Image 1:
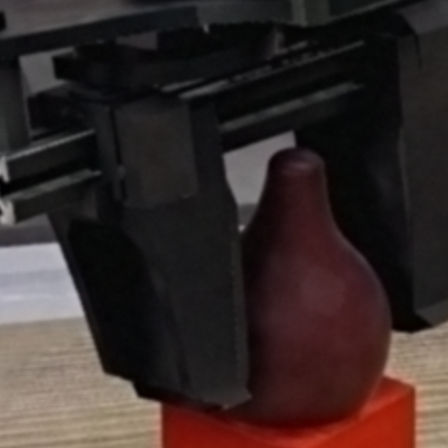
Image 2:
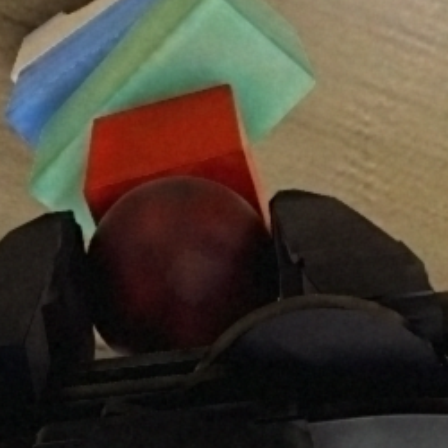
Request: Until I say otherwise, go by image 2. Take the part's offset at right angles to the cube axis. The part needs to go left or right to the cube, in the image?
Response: Right
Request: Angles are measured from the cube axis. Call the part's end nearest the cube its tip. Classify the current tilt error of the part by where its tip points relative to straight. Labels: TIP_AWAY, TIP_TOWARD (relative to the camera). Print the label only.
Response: TIP_TOWARD
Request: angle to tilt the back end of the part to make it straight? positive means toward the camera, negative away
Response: +5°
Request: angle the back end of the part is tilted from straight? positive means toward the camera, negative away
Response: -5°
